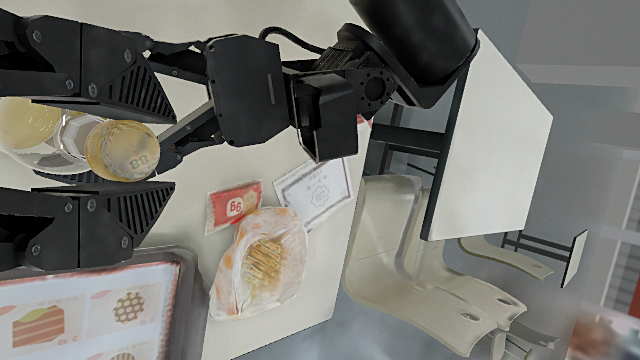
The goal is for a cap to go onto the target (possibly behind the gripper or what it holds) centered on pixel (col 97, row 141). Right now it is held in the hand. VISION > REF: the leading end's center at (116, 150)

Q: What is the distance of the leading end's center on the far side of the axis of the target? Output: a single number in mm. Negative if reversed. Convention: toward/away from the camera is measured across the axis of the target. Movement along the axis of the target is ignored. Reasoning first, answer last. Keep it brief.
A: Leading end at (116, 150), target at (97, 141)
Gap along the axis ≈ 17.5 mm
Pushed straight on, it lands at (103, 145)
Its miss has a component of 7.1 px away from the camera
Scale that way ≈ 2.0 px/mm
Offset = 7.1 / 2.0 = 3.6 mm
So: 3.6
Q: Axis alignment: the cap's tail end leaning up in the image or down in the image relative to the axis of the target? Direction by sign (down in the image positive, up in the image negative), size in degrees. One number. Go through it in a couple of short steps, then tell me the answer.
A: Leading end at (116, 150)
10 mm back along its center line: (125, 151)
If it were straight, that would be at (125, 153)
The difference has a component of 2.6 px up in the image
At about 2.03 px/mm, that's 2.6 / 2.03 = 1.3 mm
Its tail end leans asin(1.3 / 10) = 7° that way, so its leading end points down in the image
So: -7
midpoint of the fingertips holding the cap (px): (150, 152)
